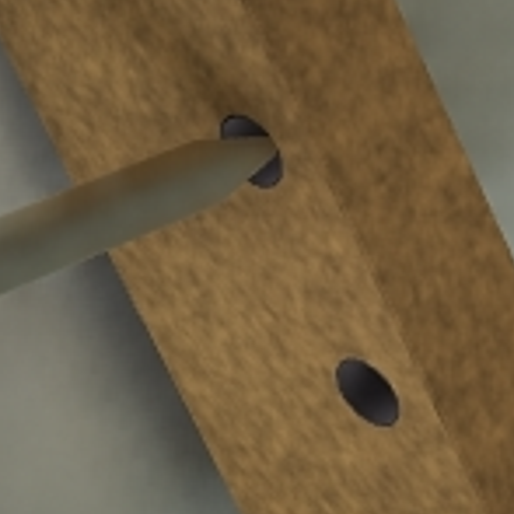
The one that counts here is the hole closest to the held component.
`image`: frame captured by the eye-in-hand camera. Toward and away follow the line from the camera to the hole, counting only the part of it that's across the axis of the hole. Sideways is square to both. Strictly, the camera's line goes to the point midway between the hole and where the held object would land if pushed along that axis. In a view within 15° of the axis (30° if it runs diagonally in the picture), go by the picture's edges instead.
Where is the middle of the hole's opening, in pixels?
[250, 151]

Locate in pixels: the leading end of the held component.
[269, 146]

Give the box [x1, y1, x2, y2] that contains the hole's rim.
[222, 117, 279, 184]

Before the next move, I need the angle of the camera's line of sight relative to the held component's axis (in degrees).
54°

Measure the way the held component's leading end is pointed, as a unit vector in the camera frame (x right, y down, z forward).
[0.79, -0.31, 0.52]

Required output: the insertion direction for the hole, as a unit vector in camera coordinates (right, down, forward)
[0.70, -0.48, 0.53]

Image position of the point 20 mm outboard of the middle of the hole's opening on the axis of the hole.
[105, 256]

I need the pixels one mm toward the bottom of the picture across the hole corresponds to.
10.4

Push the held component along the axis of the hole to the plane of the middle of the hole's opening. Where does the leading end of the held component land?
[278, 140]

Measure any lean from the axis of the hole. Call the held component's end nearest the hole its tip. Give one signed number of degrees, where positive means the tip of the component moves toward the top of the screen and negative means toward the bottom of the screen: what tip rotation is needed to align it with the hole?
11

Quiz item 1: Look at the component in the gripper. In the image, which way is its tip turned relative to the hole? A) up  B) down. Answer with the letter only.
B

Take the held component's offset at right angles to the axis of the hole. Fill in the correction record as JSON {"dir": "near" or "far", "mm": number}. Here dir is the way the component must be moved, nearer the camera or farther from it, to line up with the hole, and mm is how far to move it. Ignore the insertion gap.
{"dir": "far", "mm": 4.6}

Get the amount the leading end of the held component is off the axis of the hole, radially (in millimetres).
4.7 mm
